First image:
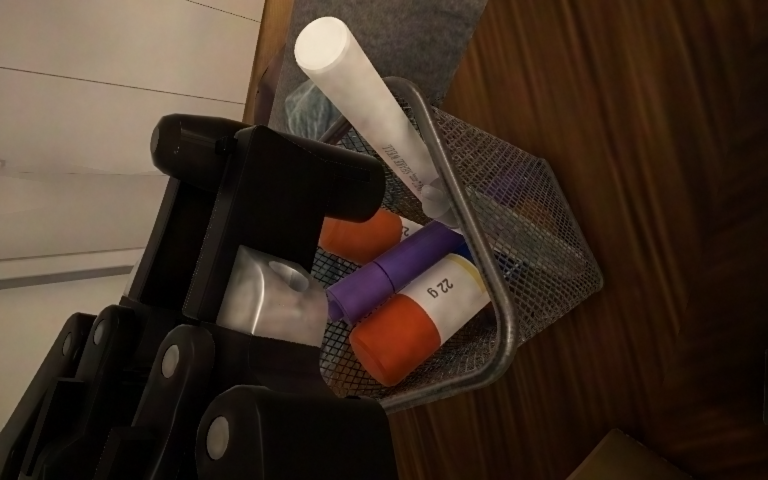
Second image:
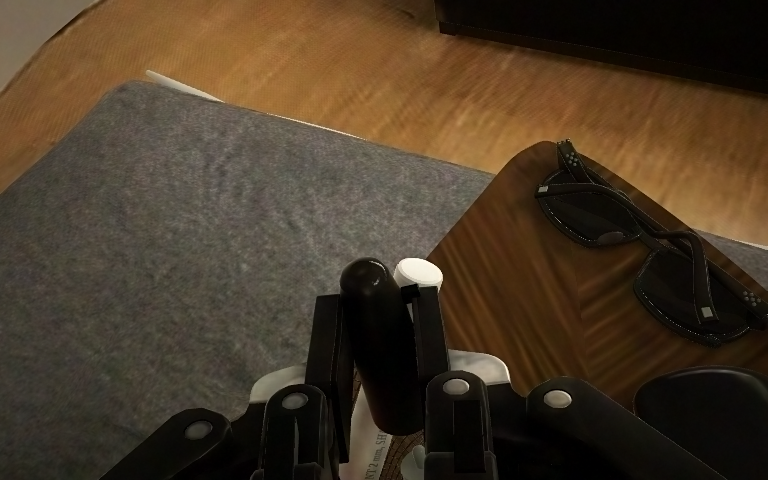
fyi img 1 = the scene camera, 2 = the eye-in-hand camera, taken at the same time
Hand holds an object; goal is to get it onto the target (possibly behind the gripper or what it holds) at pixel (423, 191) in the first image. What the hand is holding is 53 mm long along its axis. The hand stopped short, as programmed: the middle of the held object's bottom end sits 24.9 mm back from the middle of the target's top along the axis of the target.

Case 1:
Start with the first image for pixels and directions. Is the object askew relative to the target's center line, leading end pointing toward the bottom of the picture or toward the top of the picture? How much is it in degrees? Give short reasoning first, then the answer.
Leading end at (363, 189)
50 mm back along its center line: (168, 143)
If it were straight, that would be at (167, 185)
The difference has a component of 42.1 px toward the top of the picture
At about 5.18 px/mm, that's 42.1 / 5.18 = 8.1 mm
Its tail end leans asin(8.1 / 50) = 9° that way, so its leading end points toward the bottom of the picture
Final answer: 9° down
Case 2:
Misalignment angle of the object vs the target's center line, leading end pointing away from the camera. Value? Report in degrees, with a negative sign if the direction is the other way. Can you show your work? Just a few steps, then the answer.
If it were straight, the object would be seen about 49° from end-on
It's seen about 51° from end-on
Its tail end leans 51 - 49 = 2° further from the camera, so its leading end points nearer to the camera
Final answer: -2
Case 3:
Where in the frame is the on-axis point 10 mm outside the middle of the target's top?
(401, 191)
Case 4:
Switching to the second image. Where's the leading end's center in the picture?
(404, 408)
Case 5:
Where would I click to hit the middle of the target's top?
(418, 449)
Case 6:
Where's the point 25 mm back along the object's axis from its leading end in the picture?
(386, 347)
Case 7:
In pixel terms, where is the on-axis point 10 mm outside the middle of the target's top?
(412, 433)
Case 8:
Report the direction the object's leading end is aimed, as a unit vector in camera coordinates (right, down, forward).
[0.21, 0.76, 0.61]
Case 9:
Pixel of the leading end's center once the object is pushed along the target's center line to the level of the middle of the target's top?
(418, 448)
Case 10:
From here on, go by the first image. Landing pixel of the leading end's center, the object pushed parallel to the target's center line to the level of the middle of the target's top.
(424, 191)
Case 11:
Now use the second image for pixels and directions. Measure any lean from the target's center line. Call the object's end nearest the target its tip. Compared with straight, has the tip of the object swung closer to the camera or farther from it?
closer
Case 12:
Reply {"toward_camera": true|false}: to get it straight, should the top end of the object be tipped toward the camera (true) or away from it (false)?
{"toward_camera": true}
